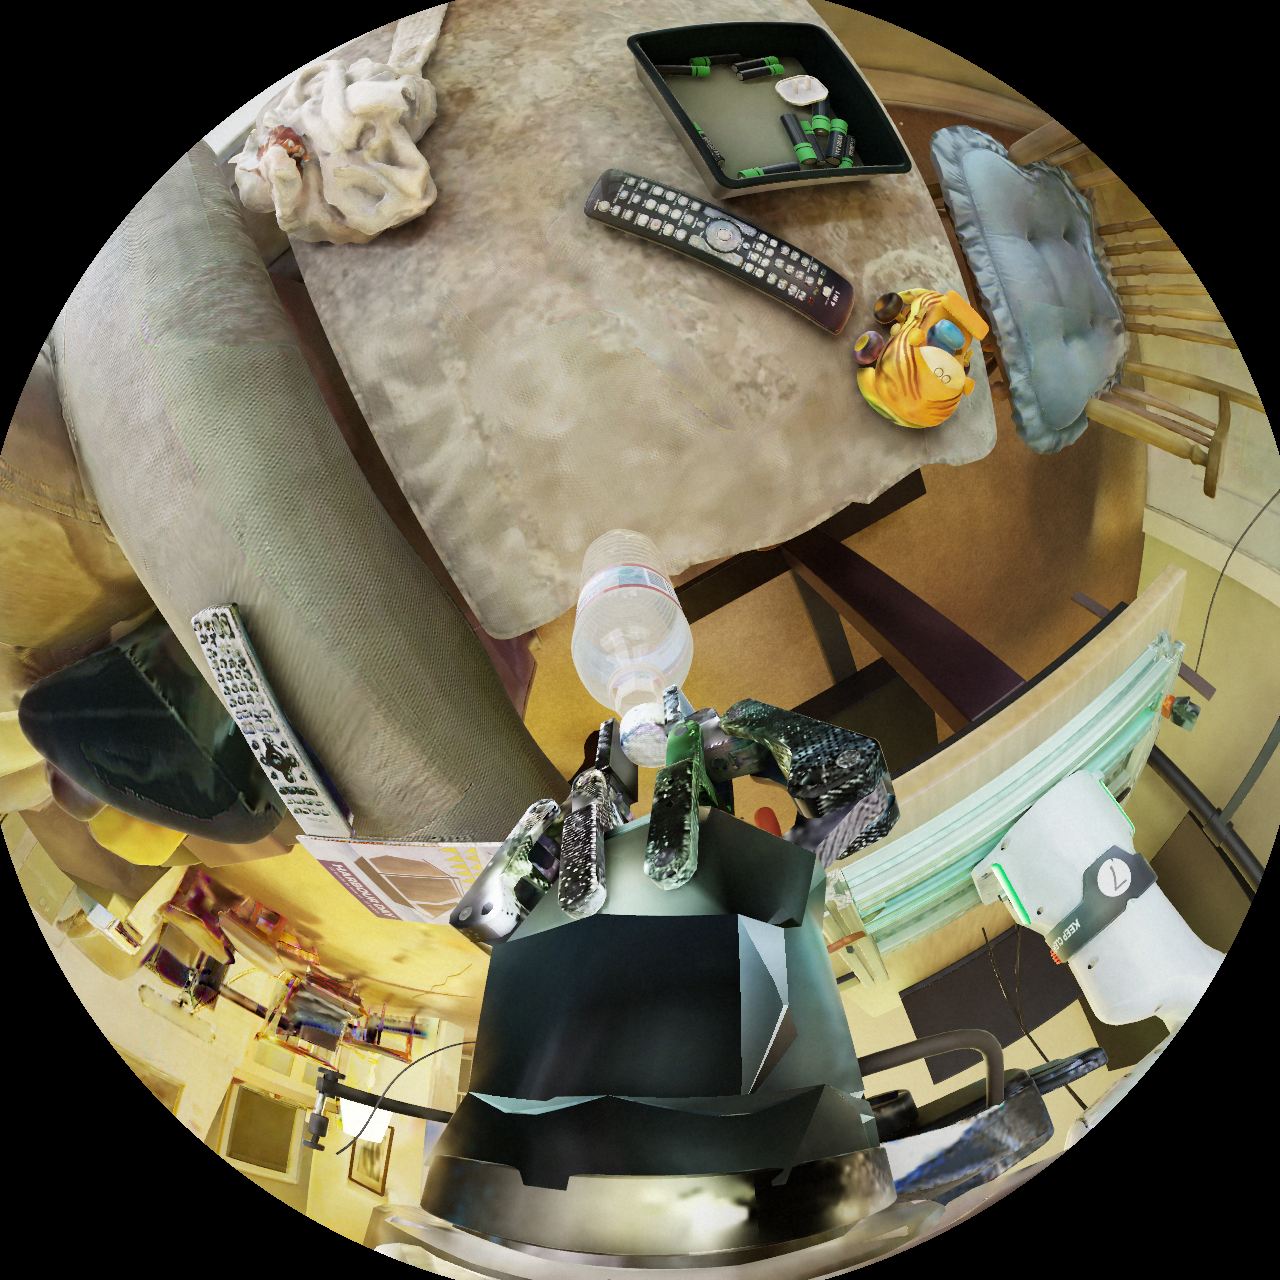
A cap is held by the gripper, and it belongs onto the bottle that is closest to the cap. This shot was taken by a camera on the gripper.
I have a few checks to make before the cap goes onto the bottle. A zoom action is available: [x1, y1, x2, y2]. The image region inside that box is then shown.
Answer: [600, 660, 710, 770]
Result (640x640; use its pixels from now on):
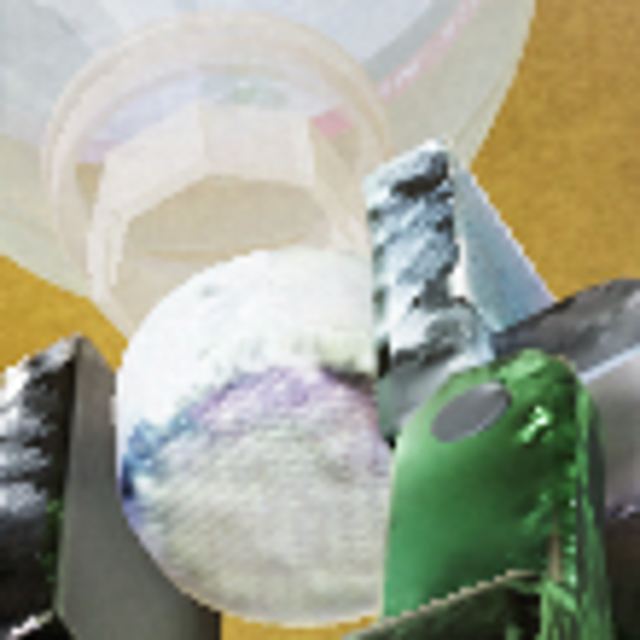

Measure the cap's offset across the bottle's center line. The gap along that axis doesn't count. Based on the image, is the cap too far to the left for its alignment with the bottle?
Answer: No

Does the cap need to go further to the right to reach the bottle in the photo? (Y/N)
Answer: N

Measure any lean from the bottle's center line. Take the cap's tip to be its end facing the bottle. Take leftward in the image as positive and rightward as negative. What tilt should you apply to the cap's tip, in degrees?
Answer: 2°

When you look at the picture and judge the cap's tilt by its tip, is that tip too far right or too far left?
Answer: The tip is too far right.

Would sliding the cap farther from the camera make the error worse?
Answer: Yes

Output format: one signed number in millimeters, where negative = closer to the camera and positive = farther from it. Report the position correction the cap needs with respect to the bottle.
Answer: -3.8

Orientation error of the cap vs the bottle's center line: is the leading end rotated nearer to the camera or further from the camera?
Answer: Further
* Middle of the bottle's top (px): (232, 272)
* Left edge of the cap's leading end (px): (117, 424)
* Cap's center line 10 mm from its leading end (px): (307, 484)
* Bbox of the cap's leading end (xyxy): [116, 246, 484, 548]
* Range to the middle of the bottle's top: 20.2 cm
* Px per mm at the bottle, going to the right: 13.3
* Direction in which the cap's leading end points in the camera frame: [-0.02, -0.39, 0.92]
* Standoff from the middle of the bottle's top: 11.8 mm
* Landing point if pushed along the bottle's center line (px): (285, 304)
